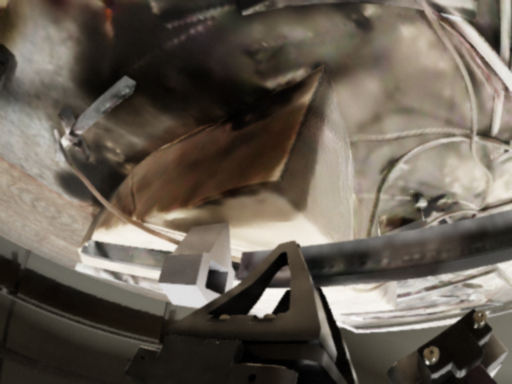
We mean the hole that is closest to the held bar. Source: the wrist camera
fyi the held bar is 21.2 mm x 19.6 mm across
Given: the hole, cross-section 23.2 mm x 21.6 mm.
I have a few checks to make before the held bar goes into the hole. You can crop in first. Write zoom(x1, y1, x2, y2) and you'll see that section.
zoom(150, 154, 380, 384)
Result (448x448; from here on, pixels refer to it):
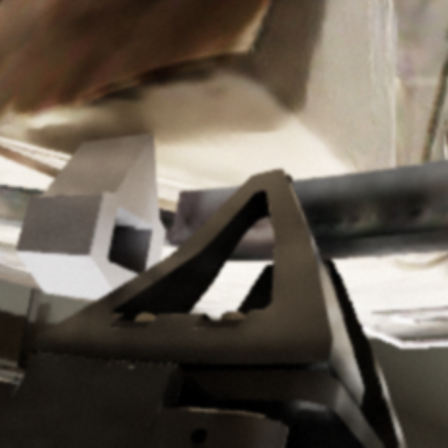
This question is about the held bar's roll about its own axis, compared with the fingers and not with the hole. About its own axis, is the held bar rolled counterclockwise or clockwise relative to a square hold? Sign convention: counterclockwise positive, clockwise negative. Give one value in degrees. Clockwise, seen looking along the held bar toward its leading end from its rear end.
21
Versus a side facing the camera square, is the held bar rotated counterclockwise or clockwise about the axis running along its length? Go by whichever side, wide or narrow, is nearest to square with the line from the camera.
clockwise
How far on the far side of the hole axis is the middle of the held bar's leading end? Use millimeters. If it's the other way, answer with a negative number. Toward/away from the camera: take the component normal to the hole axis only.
-4.2
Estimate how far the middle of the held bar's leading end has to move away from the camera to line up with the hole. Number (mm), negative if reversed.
4.2
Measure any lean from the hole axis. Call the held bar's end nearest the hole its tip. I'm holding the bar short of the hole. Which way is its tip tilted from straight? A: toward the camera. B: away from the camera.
B
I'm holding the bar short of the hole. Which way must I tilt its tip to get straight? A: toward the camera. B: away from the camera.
A
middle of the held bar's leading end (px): (192, 227)
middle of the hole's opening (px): (131, 242)
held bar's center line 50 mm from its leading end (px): (329, 219)
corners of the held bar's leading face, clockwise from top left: (180, 189), (214, 211), (204, 262), (168, 244)
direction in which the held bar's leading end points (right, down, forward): [-0.82, 0.19, 0.54]
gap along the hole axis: 30.5 mm
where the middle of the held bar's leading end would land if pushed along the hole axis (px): (124, 228)
